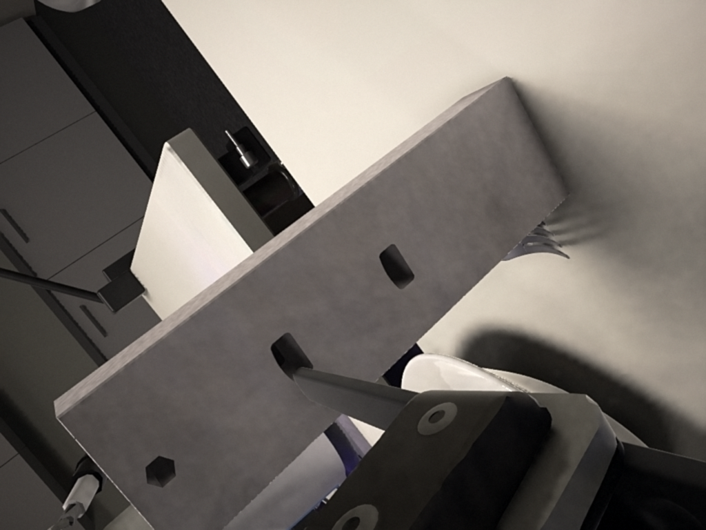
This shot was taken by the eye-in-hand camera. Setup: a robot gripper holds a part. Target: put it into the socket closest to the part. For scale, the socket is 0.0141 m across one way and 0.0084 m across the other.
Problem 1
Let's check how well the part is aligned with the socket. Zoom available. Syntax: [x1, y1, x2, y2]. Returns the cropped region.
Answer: [180, 280, 390, 490]
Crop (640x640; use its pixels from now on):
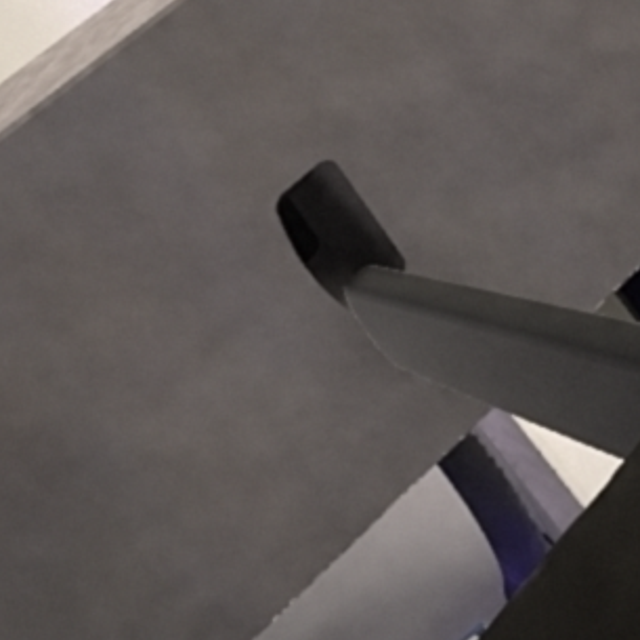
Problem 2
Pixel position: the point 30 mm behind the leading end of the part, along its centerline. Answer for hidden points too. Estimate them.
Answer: (544, 371)
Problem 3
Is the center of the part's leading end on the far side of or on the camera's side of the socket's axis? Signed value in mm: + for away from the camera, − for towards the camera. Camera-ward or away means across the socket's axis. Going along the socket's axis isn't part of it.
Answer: -5.0
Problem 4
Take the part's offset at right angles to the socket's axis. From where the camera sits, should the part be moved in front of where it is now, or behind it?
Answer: behind
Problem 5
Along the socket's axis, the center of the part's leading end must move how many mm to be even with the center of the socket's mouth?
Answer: 24.3 mm
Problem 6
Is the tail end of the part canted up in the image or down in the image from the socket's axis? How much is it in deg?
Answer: 0°
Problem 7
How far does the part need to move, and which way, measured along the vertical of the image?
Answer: 5.4 mm toward the top
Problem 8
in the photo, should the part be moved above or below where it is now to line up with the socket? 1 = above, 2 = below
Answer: 1
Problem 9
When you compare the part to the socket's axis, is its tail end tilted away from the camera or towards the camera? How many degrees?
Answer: Towards, 1°
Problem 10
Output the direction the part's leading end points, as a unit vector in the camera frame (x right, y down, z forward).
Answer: [-0.45, 0.05, 0.89]
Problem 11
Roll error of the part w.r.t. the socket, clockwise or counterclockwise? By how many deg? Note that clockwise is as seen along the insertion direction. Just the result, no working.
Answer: Clockwise, 1°
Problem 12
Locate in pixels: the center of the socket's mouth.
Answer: (338, 239)
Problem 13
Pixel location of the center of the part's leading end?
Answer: (376, 314)
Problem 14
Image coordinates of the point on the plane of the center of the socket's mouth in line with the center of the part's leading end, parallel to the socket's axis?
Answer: (274, 282)
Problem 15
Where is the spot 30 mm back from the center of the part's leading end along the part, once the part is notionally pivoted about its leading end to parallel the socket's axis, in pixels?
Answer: (553, 370)
